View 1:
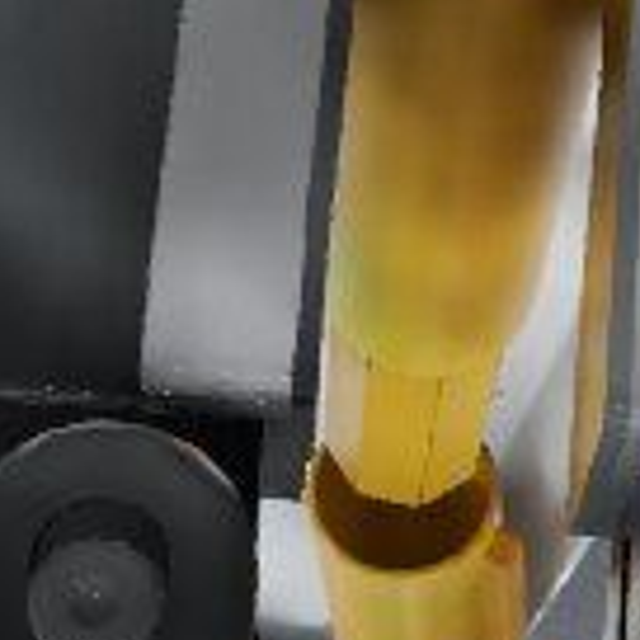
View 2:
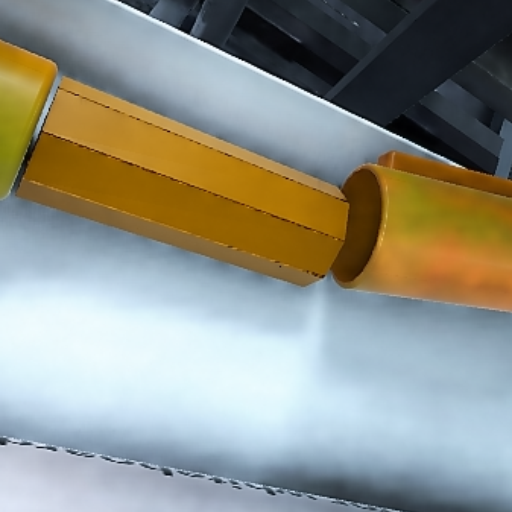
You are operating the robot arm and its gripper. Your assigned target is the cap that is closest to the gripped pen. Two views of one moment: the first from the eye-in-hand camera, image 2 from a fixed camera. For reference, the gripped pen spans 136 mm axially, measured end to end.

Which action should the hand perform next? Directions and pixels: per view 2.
Swing the gripped pen's back end 8° toward the bottom of the picture and 4° further from the camera, pivoting on its leading end. Shift the gripped pen 2 mm toward the top of the picture and 4 mm nearer to the camera. Then push it straight in.
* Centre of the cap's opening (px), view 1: [402, 487]
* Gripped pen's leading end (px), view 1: [405, 427]
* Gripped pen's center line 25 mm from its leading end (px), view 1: [420, 326]
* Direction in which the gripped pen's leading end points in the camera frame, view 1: [-0.03, 0.39, 0.92]
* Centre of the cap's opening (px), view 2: [353, 225]
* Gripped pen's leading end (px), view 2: [320, 236]
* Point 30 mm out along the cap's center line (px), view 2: [109, 175]
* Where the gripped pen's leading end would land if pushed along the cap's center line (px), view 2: [338, 239]
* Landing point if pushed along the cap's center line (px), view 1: [406, 441]
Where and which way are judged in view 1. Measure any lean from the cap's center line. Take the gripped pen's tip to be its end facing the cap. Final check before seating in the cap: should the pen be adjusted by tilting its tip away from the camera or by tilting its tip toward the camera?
It should be adjusted by tilting its tip 8° toward the camera.
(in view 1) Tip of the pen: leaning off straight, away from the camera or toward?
Away
